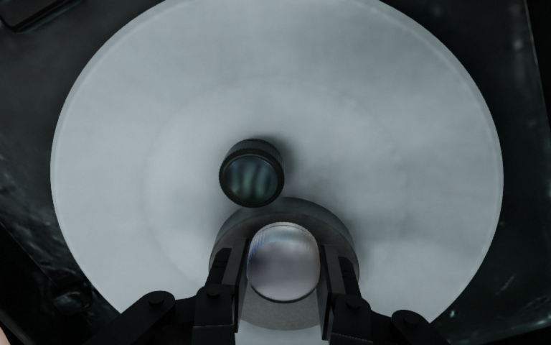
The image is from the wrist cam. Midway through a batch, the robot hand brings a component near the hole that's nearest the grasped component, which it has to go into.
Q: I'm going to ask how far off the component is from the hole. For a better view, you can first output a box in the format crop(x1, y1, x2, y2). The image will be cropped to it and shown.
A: crop(190, 140, 380, 330)
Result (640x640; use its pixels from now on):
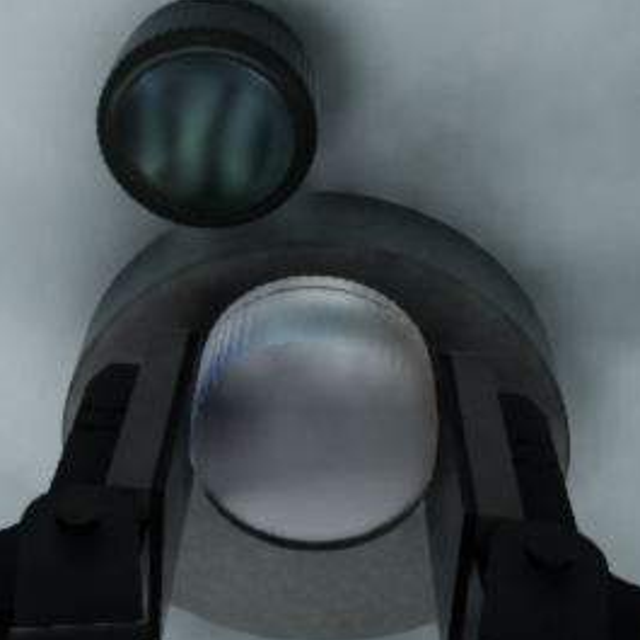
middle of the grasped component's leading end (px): [315, 370]
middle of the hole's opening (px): [313, 461]
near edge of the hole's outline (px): [317, 363]
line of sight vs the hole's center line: 41°
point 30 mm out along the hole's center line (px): [307, 620]
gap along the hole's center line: 3 mm
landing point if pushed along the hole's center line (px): [316, 358]
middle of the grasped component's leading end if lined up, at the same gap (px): [312, 474]
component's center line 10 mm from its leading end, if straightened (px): [314, 416]
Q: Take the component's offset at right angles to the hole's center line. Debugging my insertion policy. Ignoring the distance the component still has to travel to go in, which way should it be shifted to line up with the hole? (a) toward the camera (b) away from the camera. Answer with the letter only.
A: b
